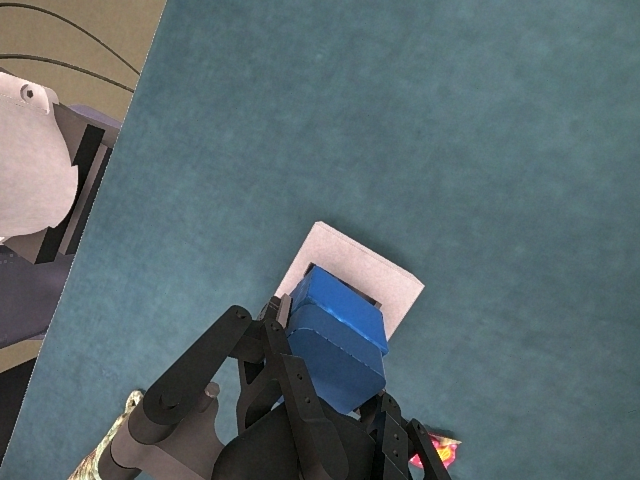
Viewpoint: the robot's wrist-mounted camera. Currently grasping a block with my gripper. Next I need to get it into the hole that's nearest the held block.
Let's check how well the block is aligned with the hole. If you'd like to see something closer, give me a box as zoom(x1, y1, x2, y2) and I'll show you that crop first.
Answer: zoom(230, 240, 430, 440)
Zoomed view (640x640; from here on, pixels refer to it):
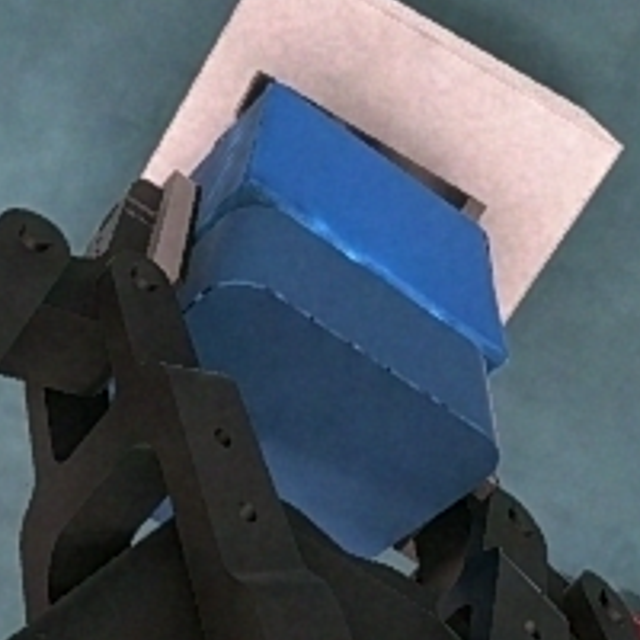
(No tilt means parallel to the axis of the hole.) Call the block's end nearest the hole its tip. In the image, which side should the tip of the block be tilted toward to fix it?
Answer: Right
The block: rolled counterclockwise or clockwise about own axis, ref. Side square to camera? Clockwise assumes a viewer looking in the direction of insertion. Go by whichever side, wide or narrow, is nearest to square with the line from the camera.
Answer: clockwise
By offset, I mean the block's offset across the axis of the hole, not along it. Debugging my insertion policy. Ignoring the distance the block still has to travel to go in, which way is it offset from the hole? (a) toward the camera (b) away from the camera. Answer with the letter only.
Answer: a
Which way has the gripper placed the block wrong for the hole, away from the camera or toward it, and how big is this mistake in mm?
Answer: Toward the camera, 8 mm.
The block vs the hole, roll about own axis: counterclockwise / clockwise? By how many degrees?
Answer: clockwise, 9°
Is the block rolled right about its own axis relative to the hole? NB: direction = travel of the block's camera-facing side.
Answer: yes
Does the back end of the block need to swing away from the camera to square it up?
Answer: No
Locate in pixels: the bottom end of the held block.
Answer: x=300, y=238
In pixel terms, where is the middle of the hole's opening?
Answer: x=306, y=243
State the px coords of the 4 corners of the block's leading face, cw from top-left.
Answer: x=274, y=77, x=487, y=230, x=321, y=372, x=125, y=245
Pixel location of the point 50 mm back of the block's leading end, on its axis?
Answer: x=275, y=422
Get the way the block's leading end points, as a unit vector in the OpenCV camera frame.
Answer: [0.10, -0.38, 0.92]
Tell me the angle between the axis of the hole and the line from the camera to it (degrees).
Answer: 24°
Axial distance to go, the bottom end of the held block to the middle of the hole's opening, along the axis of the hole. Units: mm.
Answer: 16 mm
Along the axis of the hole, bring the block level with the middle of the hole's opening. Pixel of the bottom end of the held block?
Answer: x=307, y=214
